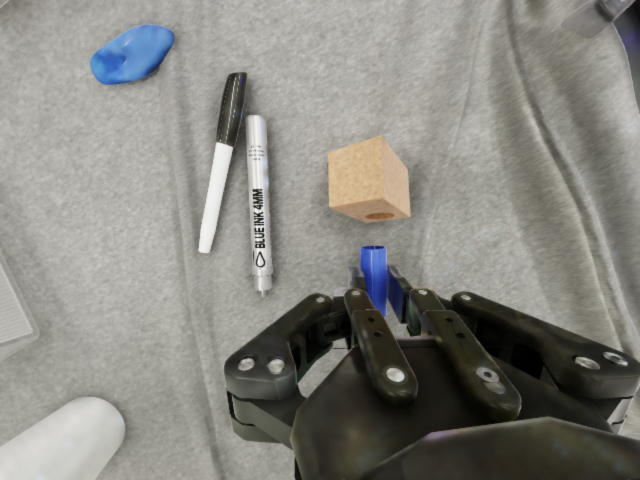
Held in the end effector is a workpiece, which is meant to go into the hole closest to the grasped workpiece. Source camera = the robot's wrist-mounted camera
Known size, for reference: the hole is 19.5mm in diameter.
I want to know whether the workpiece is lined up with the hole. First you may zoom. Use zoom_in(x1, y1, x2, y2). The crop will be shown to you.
zoom_in(320, 200, 470, 350)
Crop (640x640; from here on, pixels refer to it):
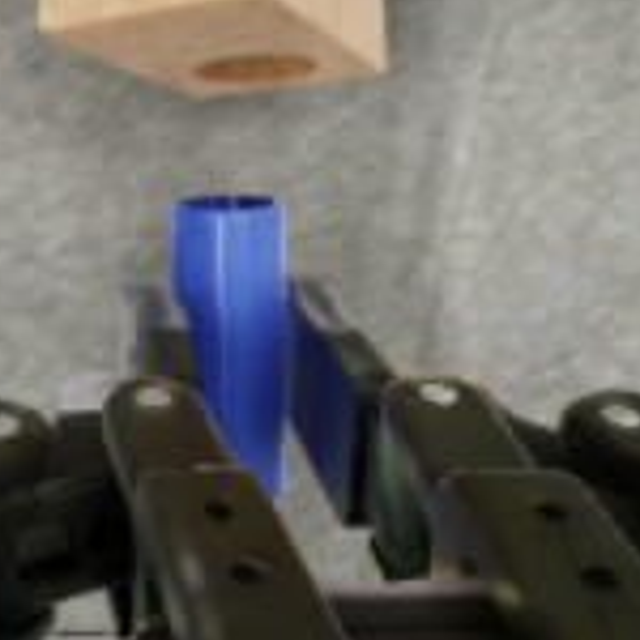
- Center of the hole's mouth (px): [253, 69]
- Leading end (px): [226, 202]
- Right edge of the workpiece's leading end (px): [283, 201]
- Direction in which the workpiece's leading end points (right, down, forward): [-0.04, -0.99, -0.11]
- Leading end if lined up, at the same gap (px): [258, 199]
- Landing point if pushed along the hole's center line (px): [221, 74]
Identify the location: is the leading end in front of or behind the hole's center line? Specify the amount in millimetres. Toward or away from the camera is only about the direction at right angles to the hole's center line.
Unclear from this view: somewhere between 5 mm in front and 8 mm behind. I'd look again from closer, or from another side.
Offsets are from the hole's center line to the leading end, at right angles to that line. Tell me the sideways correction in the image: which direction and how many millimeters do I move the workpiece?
Right, 5 mm
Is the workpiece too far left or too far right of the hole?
left
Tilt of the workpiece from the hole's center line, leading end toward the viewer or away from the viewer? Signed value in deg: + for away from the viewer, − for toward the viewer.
-14.0
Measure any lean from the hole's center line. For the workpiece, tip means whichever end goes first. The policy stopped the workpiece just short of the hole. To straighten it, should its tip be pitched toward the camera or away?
Its tip should be pitched away from the camera.
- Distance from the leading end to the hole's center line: 5 mm
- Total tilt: 14.1°
